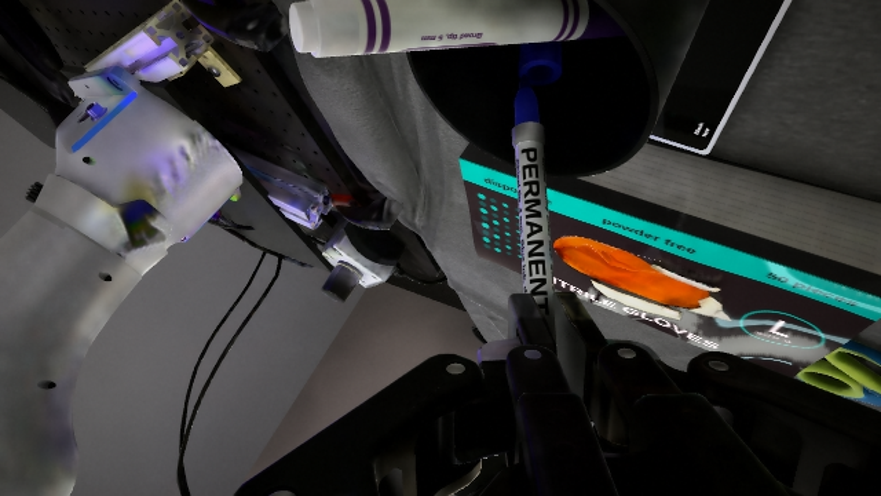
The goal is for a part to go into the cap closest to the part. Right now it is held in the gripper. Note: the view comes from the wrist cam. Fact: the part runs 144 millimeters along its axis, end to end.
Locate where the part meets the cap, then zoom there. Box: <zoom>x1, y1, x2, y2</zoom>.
<zoom>450, 30, 590, 170</zoom>
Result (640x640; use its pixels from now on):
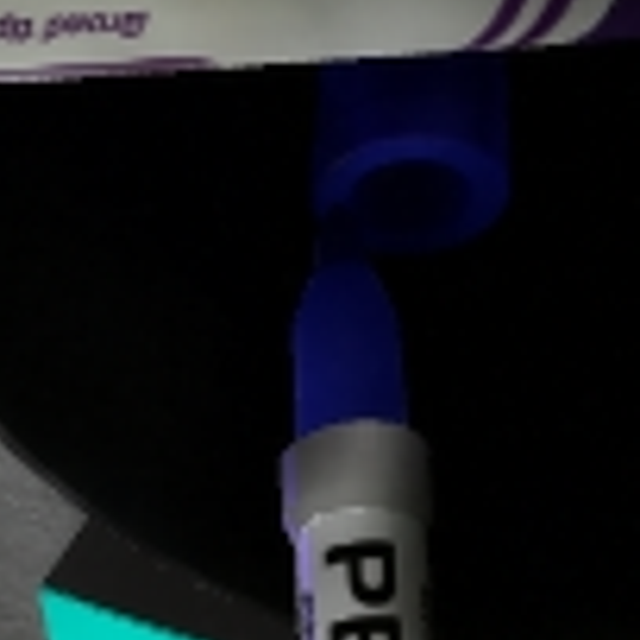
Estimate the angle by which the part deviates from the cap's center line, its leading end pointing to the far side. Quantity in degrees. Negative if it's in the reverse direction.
0
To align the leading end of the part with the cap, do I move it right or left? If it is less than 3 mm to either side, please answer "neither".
right
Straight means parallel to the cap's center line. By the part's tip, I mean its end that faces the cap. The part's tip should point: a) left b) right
b
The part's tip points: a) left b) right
a
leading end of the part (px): (336, 208)
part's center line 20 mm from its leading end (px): (351, 426)
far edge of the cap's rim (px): (408, 234)
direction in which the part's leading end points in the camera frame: [-0.01, -0.95, 0.31]
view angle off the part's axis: 55°
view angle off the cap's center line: 55°
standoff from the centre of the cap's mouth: 1.7 mm
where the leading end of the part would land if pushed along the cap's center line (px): (337, 189)
